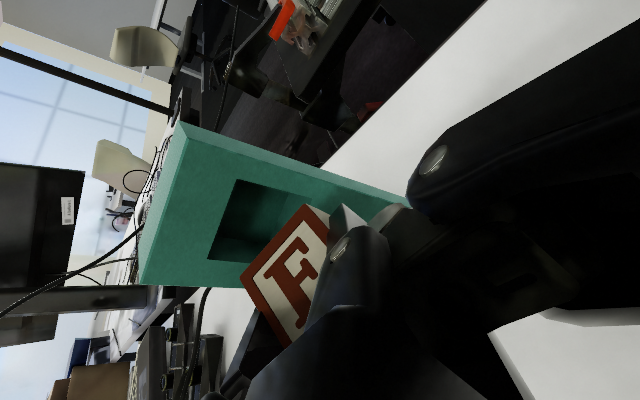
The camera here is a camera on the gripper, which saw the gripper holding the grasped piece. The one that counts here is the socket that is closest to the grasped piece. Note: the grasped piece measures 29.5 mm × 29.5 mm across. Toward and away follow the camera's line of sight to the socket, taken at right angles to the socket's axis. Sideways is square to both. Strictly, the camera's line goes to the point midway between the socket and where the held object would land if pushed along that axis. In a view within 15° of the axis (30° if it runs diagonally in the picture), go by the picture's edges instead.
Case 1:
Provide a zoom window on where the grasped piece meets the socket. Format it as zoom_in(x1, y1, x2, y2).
zoom_in(140, 110, 390, 360)
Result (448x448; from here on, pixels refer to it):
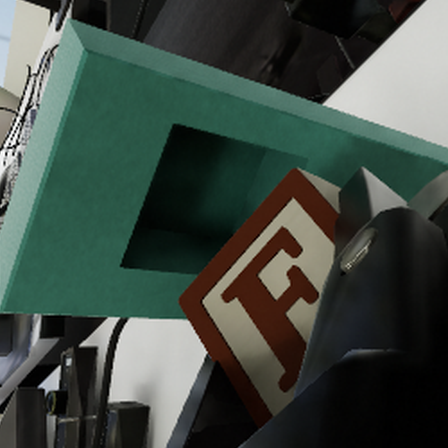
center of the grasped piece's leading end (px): (283, 245)
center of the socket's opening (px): (219, 210)
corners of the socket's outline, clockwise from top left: (173, 122), (309, 158), (255, 280), (119, 267)
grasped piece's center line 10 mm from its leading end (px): (315, 287)
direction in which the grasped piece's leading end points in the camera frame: [-0.59, -0.62, 0.52]
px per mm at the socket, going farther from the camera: 4.0
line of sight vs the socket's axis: 35.2 degrees
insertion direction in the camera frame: [-0.48, -0.41, 0.78]
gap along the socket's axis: 19 mm
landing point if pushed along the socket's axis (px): (245, 198)
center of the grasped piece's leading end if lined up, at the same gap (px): (253, 260)
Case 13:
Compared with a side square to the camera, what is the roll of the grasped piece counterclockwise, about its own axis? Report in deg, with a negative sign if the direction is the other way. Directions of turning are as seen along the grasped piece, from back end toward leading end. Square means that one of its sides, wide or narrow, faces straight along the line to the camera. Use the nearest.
19.9
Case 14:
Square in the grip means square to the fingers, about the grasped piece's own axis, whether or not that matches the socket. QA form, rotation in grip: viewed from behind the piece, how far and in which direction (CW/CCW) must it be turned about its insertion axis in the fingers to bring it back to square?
2.2° CCW
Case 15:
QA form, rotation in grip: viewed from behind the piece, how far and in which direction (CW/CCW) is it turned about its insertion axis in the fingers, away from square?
2.2° CW
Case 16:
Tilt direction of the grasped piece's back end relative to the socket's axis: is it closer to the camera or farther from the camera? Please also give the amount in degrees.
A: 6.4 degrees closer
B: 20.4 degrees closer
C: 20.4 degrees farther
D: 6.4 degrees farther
C
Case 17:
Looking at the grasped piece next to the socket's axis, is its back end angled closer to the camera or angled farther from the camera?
farther
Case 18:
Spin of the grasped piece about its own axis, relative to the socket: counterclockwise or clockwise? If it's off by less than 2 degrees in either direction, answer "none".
clockwise
